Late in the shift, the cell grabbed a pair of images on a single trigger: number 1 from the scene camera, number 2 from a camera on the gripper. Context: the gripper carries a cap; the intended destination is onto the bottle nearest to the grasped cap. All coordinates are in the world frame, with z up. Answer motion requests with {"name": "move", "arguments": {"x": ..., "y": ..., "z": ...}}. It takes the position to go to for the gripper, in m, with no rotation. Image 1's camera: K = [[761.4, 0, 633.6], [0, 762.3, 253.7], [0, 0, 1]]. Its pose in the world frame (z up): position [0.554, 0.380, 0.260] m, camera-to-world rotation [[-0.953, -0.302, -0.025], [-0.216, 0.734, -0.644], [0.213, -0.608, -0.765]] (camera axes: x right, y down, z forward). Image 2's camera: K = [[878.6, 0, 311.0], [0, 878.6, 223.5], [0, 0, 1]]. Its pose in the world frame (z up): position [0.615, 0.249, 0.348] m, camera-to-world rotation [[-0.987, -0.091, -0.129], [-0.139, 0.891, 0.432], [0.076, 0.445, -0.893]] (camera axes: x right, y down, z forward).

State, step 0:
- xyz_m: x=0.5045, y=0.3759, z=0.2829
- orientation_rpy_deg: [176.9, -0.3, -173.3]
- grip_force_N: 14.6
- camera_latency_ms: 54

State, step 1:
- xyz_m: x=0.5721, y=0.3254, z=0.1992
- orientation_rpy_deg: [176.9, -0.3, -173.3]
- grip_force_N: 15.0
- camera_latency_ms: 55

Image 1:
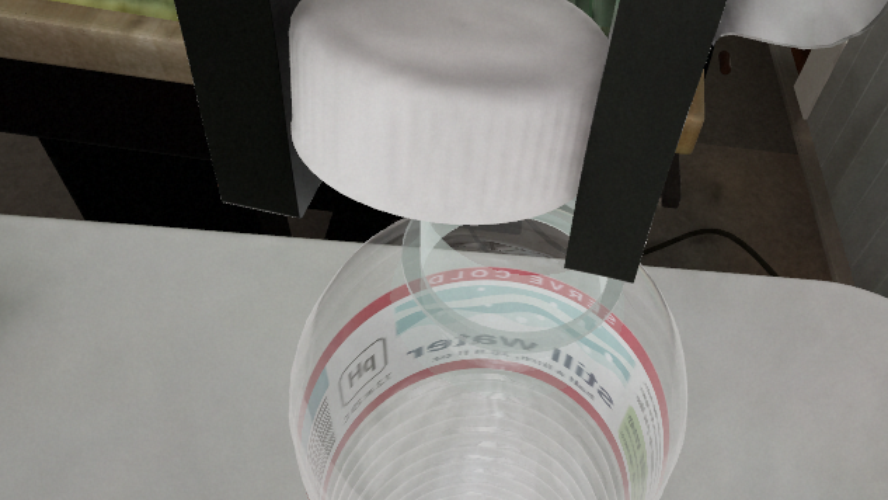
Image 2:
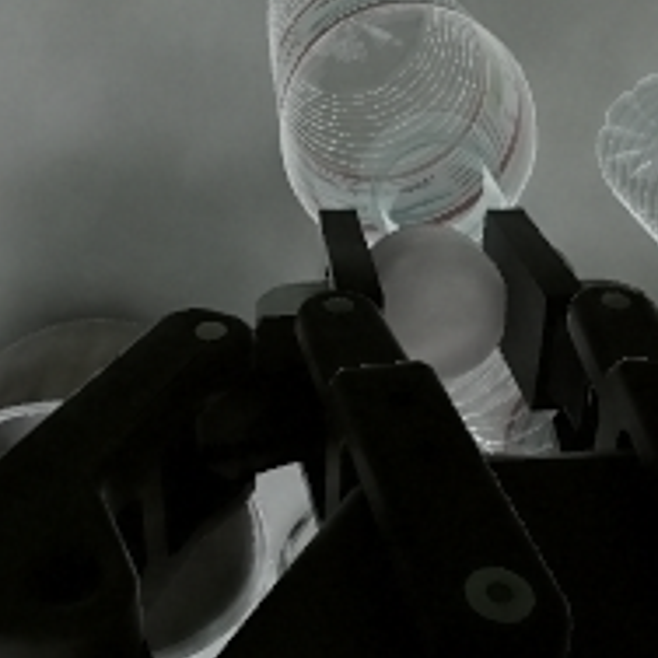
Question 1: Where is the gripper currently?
x=0.5721, y=0.3254, z=0.1992
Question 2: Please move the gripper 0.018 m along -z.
{"name": "move", "arguments": {"x": 0.5721, "y": 0.3254, "z": 0.1812}}
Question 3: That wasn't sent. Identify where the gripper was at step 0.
x=0.5045, y=0.3759, z=0.2829
